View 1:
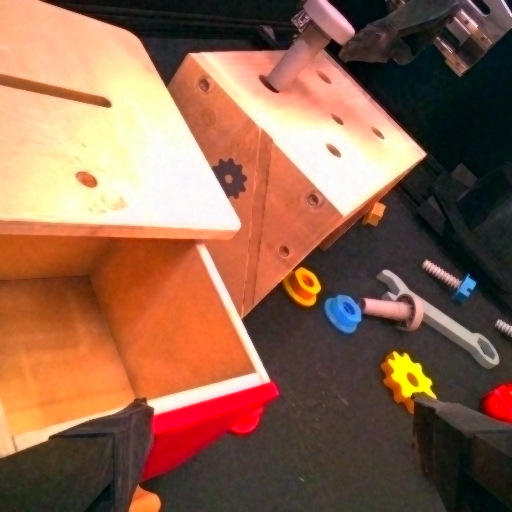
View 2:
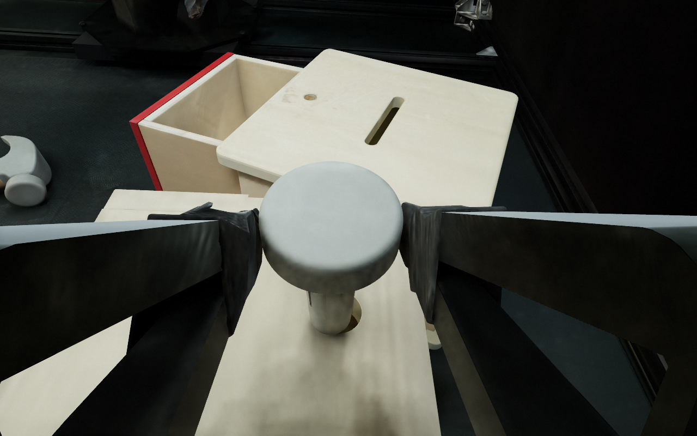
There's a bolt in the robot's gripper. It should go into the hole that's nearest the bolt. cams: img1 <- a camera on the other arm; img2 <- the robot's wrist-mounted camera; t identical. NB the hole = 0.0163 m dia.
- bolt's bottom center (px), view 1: (274,85)
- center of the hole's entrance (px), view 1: (269,83)
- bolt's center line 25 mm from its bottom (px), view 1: (300,53)
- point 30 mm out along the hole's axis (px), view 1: (298,45)
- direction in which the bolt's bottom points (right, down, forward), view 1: [-0.63, 0.62, 0.47]
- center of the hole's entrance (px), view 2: (337,311)
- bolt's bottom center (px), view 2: (330,315)
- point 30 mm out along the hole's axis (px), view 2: (341,255)
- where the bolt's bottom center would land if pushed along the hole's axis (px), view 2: (330,317)
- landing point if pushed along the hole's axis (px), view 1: (273,86)
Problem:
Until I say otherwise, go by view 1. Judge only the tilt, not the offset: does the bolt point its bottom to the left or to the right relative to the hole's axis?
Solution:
left
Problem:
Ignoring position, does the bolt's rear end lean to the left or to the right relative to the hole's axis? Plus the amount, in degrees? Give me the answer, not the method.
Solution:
3° right
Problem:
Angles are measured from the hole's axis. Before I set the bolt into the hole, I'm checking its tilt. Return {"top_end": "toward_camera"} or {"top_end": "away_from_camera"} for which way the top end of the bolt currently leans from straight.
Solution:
{"top_end": "away_from_camera"}
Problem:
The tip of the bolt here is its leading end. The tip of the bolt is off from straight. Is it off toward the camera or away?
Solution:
toward
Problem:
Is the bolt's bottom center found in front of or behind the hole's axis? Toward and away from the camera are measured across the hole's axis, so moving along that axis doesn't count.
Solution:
behind
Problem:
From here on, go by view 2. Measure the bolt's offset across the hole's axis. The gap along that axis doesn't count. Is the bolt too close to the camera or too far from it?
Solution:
Too close
